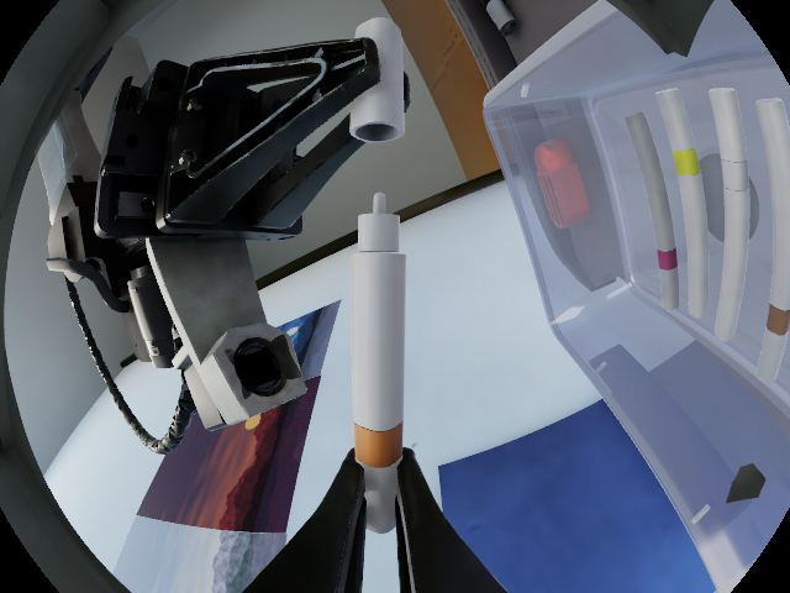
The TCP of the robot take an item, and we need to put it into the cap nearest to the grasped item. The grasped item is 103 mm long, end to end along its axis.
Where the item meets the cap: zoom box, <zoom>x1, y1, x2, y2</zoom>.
<zoom>220, 100, 490, 370</zoom>
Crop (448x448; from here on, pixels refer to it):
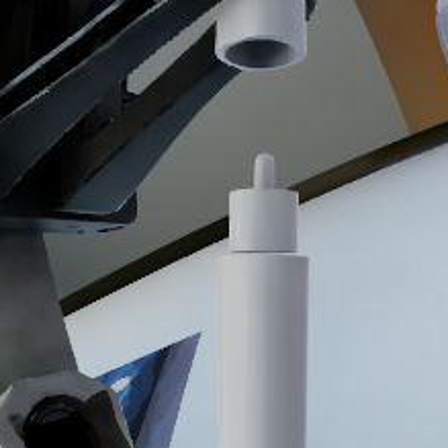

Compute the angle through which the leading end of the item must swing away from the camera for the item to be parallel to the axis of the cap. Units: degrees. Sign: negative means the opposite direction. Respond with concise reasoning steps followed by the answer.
If it were straight, the item would be seen about 76° from end-on
It's seen about 77° from end-on
Its rear end leans 77 - 76 = 1° away from the camera, so its leading end points towards the camera
So: 1

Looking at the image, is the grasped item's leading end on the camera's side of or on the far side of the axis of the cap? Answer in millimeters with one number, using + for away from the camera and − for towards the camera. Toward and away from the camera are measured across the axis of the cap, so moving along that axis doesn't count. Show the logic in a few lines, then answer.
Leading end at [264, 153], cap at [261, 54]
Gap along the axis ≈ 15.5 mm
Pushed straight in, it lands at [264, 60]
Its miss has a component of 6.2 px away from the camera
Scale that way ≈ 2.54 px/mm
Offset = 6.2 / 2.54 = 2.4 mm
So: 2.4

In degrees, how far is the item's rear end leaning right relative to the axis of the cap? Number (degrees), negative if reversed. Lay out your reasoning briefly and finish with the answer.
Leading end at [264, 153]
30 mm back along its center line: [262, 351]
If it were straight, that would be at [266, 351]
The difference has a component of 3.9 px left
At about 6.59 px/mm, that's 3.9 / 6.59 = 0.6 mm
Its rear end leans asin(0.6 / 30) = 1° that way, so its leading end points right
So: -1
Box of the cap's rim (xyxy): [224, 39, 297, 68]
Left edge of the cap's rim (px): [224, 55]
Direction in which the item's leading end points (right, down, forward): [0.01, -0.99, -0.10]
